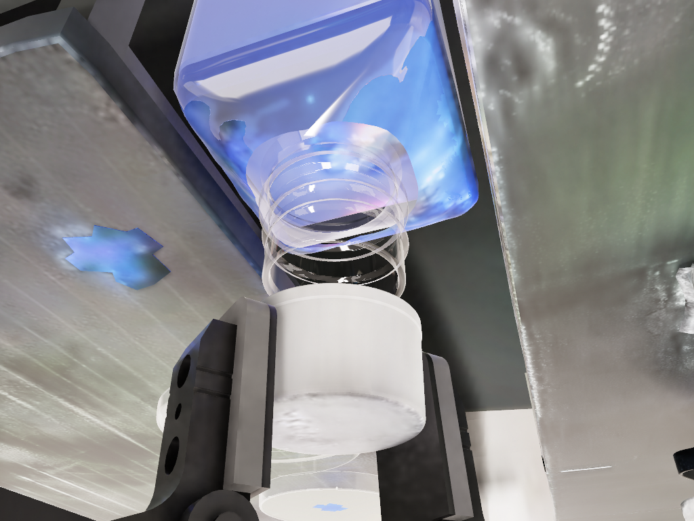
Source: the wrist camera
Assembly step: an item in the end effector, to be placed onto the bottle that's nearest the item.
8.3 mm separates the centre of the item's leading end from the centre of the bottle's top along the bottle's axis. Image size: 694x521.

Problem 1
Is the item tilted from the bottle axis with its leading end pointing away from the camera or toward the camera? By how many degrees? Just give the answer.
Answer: Toward, 1.8 degrees
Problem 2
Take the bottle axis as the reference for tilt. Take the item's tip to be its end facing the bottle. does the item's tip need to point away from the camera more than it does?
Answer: yes
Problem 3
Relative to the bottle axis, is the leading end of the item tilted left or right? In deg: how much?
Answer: 0.0 degrees
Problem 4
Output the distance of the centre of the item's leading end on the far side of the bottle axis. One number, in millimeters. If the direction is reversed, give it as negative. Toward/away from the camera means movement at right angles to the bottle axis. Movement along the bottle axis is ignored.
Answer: 5.9
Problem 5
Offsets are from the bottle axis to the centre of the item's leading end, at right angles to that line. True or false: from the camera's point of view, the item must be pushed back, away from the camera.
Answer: False
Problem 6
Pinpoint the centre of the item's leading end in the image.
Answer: (332, 329)
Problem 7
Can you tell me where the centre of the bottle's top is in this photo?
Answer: (333, 285)
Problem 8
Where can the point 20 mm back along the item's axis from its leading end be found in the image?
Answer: (332, 412)
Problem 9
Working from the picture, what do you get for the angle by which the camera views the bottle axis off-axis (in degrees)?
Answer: 55.6 degrees
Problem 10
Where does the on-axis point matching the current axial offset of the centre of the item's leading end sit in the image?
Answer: (333, 316)
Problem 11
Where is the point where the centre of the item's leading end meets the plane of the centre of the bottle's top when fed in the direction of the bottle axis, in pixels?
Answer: (333, 299)
